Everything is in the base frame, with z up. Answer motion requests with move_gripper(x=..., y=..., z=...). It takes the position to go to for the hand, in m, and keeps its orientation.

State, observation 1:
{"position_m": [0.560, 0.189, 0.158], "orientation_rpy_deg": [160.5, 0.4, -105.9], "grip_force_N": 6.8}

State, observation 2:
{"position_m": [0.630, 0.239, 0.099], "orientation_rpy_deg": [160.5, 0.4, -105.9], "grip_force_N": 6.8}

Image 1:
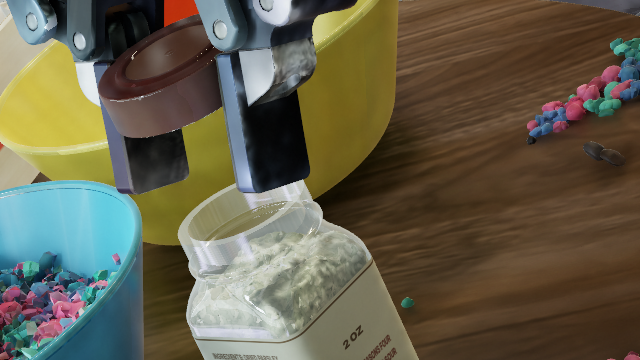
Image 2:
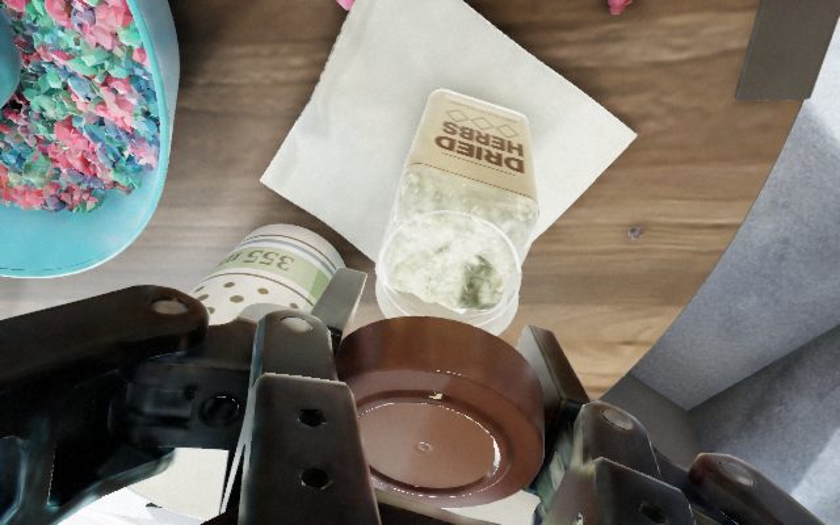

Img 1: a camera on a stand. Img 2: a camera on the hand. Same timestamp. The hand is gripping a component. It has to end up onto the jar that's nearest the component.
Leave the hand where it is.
move_gripper(x=0.630, y=0.239, z=0.099)
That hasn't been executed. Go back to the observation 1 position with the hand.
move_gripper(x=0.560, y=0.189, z=0.158)
